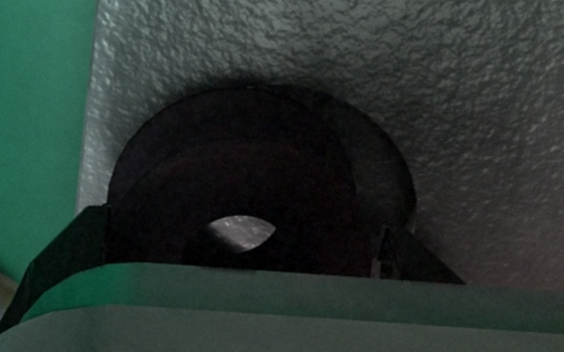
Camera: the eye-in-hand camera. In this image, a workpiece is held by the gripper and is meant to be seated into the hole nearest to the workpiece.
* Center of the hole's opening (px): (281, 206)
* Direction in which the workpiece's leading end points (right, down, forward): [-0.08, -0.39, 0.92]

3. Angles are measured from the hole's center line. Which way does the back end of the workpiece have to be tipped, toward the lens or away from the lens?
Away from the lens

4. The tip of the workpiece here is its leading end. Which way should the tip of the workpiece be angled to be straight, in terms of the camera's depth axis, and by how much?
Toward the camera, 7.8°
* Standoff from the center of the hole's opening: 5.2 mm
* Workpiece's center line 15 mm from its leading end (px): (240, 263)

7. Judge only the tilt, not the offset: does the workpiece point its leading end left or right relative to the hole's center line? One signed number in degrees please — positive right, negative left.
-12.9
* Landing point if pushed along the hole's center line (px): (237, 185)
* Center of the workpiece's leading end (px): (231, 205)

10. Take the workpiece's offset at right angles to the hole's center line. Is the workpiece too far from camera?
No
